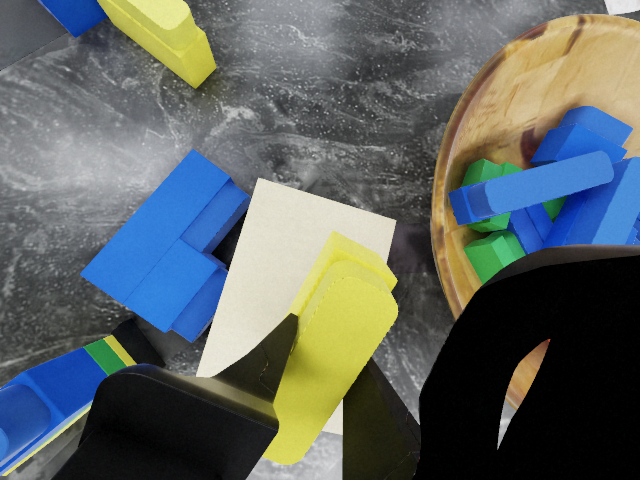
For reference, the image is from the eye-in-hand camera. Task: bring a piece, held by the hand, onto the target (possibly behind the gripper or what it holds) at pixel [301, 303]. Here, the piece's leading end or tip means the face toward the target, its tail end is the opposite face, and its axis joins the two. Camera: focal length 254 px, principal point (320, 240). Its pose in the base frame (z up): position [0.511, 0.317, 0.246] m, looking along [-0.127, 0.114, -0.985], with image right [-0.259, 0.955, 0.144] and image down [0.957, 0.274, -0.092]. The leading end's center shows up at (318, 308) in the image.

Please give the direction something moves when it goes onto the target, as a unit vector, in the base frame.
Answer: [0.00, 0.00, -1.00]
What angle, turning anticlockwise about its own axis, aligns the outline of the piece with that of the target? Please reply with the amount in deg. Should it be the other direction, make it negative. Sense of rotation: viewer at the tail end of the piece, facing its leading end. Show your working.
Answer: Across its leading end, its midline runs from (295, 297) to (340, 319)
Matched to the target, that would run from (293, 301) to (342, 315)
So it's rolled about 12° clockwise
So: 12
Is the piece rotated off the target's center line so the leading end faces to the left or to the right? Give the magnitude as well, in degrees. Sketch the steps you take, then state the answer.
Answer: Leading end at (318, 308)
50 mm back along its center line: (314, 367)
If it were straight, that would be at (334, 329)
The difference has a component of 18.2 px to the left
At about 2.33 px/mm, that's 18.2 / 2.33 = 7.8 mm
Its tail end leans asin(7.8 / 50) = 9° that way, so its leading end points to the right
So: 9 deg right
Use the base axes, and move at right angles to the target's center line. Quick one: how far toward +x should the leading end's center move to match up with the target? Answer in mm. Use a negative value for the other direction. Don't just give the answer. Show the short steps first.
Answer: Move to the right ≈ -8.3 mm, along [-0.26, 0.97, 0.00]
Move toward the bottom of the picture ≈ 1.0 mm, along [0.97, 0.26, 0.00]
x: -8.3 × -0.26 + 1.0 × 0.97 = 3.1 mm
So: 3.1
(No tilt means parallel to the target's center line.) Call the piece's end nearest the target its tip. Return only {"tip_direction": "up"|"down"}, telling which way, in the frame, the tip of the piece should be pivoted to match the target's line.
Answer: {"tip_direction": "down"}
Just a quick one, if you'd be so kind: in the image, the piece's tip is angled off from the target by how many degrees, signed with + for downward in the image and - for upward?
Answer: -19°
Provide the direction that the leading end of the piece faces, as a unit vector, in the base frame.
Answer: [-0.35, 0.07, -0.93]
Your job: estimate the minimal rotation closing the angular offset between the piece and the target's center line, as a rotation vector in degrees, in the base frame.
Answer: [-4, -21, 0]
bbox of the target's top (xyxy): [186, 176, 397, 436]
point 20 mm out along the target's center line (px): (303, 308)
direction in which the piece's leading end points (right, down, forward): [0.02, -0.23, 0.97]
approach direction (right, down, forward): [-0.14, 0.09, 0.99]
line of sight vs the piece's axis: 29 deg
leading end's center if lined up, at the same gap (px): (304, 310)
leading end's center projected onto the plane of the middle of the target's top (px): (312, 302)
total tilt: 21 deg
